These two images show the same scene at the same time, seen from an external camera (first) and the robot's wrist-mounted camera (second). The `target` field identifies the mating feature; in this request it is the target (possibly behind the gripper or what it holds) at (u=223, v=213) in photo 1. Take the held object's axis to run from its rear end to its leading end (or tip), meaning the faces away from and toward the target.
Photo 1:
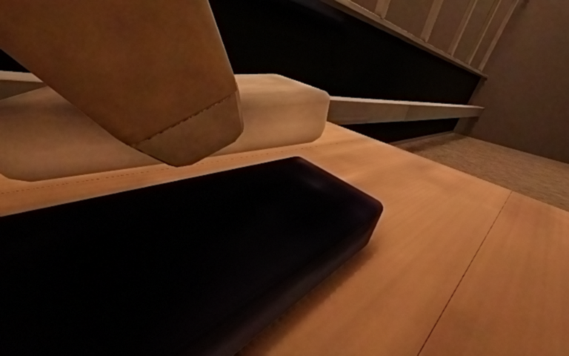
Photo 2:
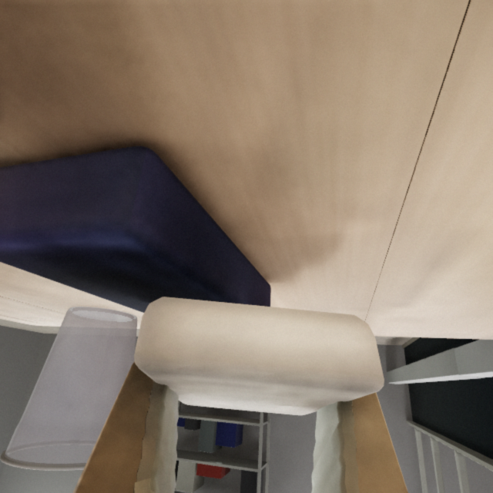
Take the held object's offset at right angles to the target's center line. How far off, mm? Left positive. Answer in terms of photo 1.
9 mm

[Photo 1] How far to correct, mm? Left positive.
-9 mm

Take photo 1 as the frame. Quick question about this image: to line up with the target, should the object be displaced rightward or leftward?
It should be displaced rightward.

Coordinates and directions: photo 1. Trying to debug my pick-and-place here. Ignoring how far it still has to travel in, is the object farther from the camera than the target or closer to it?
Farther

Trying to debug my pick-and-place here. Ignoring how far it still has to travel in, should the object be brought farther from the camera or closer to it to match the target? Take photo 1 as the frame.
Closer

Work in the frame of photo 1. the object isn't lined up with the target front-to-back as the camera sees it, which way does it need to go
forward, toward the camera

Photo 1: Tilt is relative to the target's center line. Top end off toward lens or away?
toward

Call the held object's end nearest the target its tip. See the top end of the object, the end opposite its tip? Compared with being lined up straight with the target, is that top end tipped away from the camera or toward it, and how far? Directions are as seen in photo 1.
Toward the camera, 2 degrees.

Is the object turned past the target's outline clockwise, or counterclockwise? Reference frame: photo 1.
clockwise

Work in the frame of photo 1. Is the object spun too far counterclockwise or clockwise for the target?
Clockwise

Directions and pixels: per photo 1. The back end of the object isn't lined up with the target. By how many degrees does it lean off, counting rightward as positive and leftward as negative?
-8°

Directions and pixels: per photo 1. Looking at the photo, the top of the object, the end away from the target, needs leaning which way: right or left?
right
